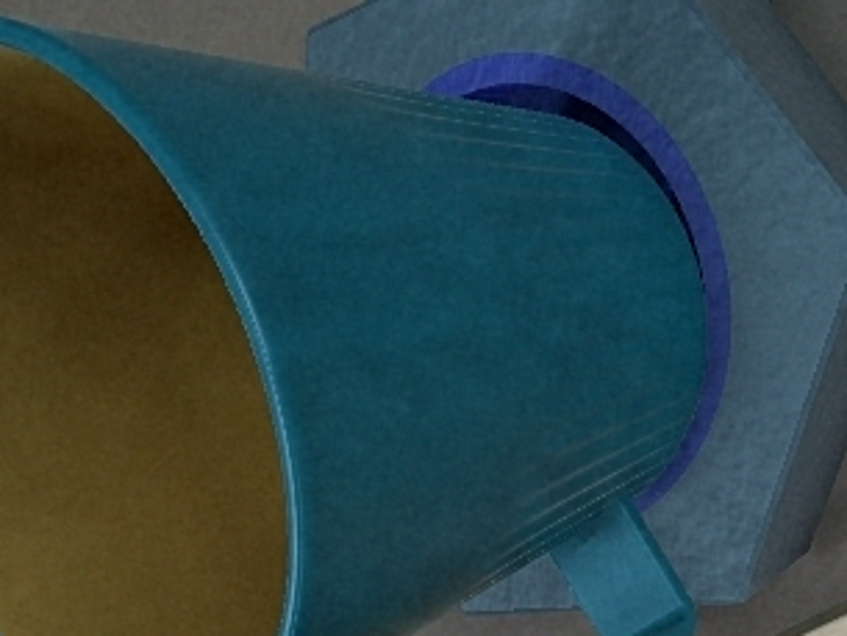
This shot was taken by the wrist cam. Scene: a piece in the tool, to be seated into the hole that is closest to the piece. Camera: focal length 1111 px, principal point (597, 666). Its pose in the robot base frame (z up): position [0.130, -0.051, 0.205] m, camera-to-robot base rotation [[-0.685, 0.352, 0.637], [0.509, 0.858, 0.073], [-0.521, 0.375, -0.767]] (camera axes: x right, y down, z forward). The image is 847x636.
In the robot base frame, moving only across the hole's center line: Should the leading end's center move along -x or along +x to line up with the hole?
+x

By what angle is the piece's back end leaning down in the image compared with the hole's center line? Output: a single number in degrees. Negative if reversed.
-1

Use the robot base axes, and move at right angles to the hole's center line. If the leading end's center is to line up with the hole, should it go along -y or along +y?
-y

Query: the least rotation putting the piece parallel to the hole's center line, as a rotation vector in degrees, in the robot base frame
[-1, 0, 0]

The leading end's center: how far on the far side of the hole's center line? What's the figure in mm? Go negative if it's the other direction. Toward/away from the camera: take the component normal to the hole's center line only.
-5

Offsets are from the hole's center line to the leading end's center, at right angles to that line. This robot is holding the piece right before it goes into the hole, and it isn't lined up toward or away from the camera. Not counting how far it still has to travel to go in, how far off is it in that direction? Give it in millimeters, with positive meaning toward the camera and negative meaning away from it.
+5 mm

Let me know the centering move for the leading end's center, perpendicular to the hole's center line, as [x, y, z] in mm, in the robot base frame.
[3.8, -4.9, 0.0]

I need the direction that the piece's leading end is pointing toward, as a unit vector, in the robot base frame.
[0.00, 0.02, -1.00]

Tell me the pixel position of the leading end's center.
(539, 329)

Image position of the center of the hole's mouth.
(521, 315)

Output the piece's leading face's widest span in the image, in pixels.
403 px

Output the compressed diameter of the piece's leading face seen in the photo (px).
314 px

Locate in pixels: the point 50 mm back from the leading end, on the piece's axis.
(340, 371)

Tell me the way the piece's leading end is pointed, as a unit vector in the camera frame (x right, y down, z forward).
[0.53, -0.35, 0.77]

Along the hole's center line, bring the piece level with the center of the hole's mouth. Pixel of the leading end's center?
(548, 327)

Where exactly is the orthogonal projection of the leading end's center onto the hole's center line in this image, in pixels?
(511, 317)
